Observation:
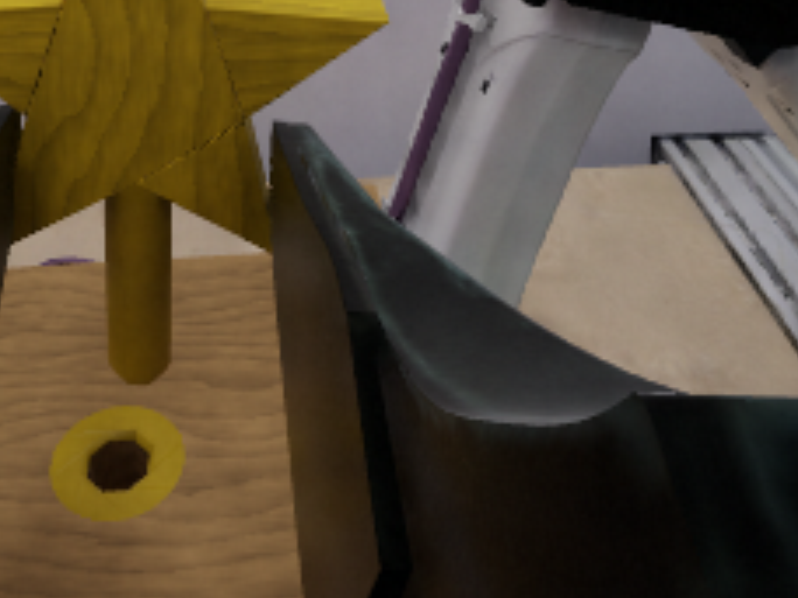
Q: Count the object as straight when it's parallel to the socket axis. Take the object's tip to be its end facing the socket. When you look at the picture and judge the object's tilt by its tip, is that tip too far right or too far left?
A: The tip is too far left.
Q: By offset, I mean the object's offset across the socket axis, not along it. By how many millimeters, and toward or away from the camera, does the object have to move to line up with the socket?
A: 7.2 mm away from the camera.
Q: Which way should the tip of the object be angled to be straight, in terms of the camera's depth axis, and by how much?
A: Toward the camera, 5°
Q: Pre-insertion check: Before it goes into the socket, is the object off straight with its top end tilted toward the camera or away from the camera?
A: Its top end is tilted 5° toward the camera.
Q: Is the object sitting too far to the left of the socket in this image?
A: No
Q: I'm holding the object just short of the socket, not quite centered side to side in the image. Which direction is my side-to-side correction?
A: Leftward.
